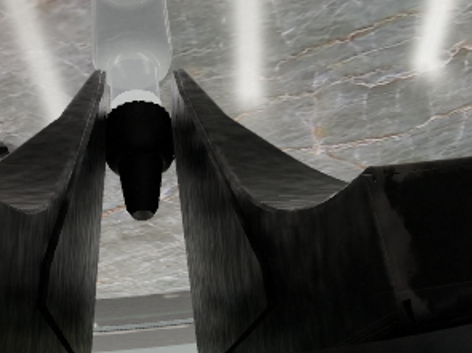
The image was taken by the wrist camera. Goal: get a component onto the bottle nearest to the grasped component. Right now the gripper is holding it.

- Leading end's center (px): [138, 121]
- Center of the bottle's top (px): [135, 105]
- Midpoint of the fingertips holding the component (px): [137, 61]
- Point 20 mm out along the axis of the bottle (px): [140, 178]
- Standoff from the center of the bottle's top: 3.3 mm
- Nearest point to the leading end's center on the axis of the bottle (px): [136, 116]
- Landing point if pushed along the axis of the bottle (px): [137, 110]
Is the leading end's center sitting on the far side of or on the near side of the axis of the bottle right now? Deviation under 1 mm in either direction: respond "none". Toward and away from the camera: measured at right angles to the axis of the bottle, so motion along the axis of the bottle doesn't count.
Far side
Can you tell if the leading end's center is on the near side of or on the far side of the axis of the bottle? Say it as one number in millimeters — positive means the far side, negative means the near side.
+1.8
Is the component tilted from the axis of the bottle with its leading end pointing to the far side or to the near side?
Far side
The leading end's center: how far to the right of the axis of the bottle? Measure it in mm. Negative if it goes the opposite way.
+0.3
